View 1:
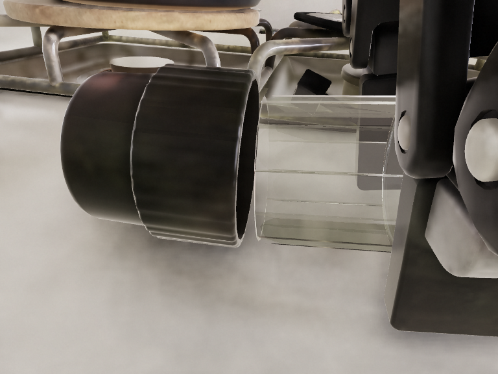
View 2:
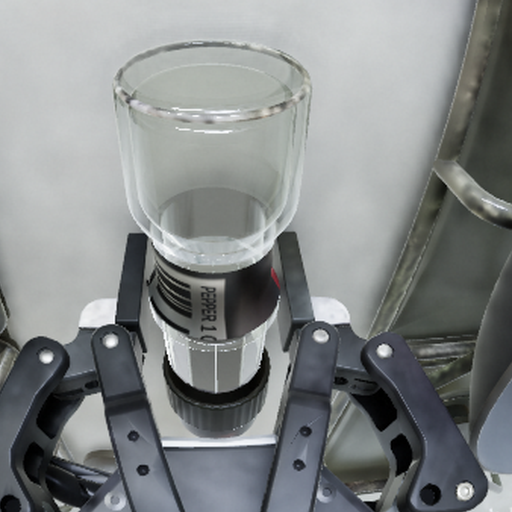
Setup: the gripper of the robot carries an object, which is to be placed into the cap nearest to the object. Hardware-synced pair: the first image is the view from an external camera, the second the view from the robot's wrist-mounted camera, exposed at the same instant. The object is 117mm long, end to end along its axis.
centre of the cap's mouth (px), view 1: (249, 161)
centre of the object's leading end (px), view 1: (262, 169)
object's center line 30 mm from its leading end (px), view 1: (385, 174)
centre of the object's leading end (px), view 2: (215, 353)
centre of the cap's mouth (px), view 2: (216, 362)
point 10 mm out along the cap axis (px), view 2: (216, 348)
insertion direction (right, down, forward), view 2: [-0.01, 0.85, 0.53]
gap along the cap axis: 3.5 mm
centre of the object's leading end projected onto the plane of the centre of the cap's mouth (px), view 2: (215, 358)
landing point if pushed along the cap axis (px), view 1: (249, 168)

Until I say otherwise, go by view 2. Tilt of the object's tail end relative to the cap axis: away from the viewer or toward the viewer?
toward

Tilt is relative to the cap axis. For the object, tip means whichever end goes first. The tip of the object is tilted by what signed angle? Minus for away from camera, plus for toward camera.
-4°

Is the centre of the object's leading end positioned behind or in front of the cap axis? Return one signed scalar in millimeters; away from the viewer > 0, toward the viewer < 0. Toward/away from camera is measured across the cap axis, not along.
+2.3

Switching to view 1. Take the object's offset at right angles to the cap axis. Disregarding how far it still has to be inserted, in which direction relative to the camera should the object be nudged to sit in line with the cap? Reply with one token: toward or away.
toward

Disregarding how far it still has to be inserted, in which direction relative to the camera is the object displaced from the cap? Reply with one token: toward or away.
away

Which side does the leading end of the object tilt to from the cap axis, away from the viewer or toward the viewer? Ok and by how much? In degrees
away, 2°

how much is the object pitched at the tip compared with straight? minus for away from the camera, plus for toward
-2°
